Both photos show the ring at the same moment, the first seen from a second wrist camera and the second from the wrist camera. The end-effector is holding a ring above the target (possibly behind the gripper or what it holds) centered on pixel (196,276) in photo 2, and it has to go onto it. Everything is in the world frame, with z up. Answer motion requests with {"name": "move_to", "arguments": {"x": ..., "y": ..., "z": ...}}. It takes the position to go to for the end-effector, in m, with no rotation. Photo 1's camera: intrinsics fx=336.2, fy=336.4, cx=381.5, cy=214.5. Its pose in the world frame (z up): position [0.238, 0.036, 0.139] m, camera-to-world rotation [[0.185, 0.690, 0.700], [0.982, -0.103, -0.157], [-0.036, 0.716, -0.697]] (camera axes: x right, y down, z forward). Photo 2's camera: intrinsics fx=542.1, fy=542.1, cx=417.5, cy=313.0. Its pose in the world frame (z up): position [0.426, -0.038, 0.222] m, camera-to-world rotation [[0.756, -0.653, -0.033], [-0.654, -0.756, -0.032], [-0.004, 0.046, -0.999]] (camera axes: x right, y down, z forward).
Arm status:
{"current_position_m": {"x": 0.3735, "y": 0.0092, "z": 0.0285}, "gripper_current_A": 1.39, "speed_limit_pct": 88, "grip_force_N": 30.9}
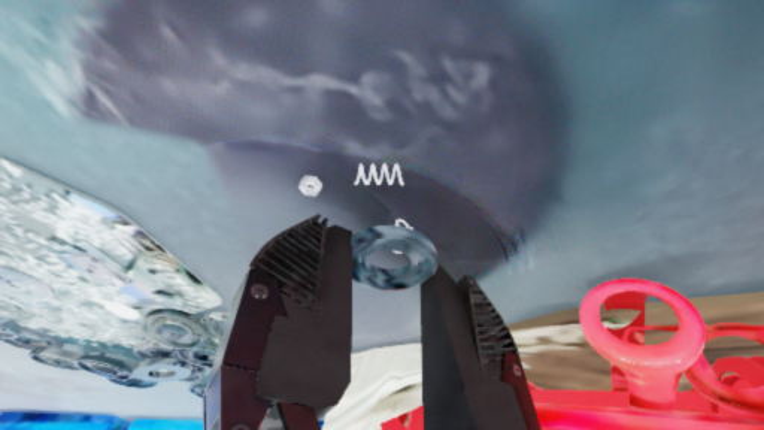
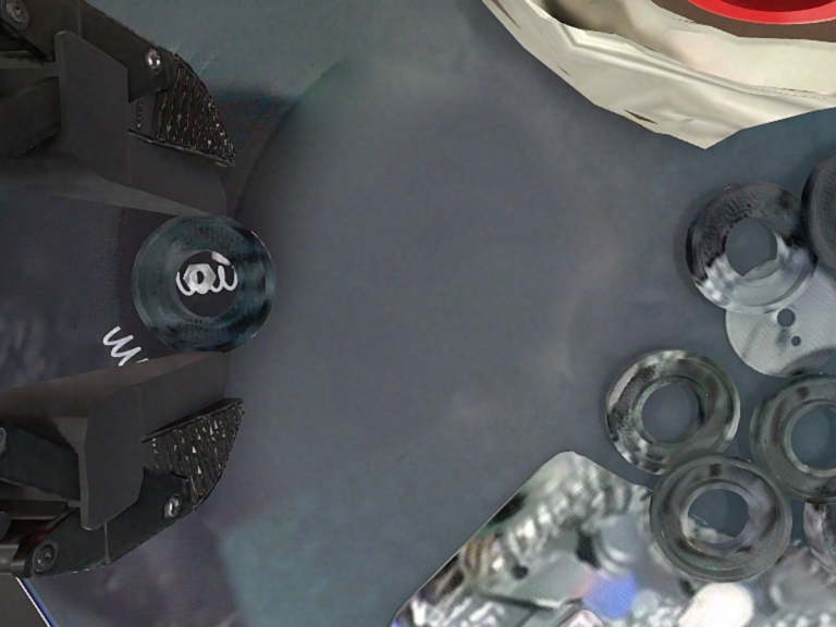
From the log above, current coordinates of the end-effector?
{"x": 0.3735, "y": 0.0092, "z": 0.0285}
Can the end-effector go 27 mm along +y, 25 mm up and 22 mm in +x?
{"name": "move_to", "arguments": {"x": 0.3955, "y": 0.0362, "z": 0.0535}}
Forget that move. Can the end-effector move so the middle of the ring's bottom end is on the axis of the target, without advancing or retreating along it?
{"name": "move_to", "arguments": {"x": 0.3712, "y": 0.0148, "z": 0.0285}}
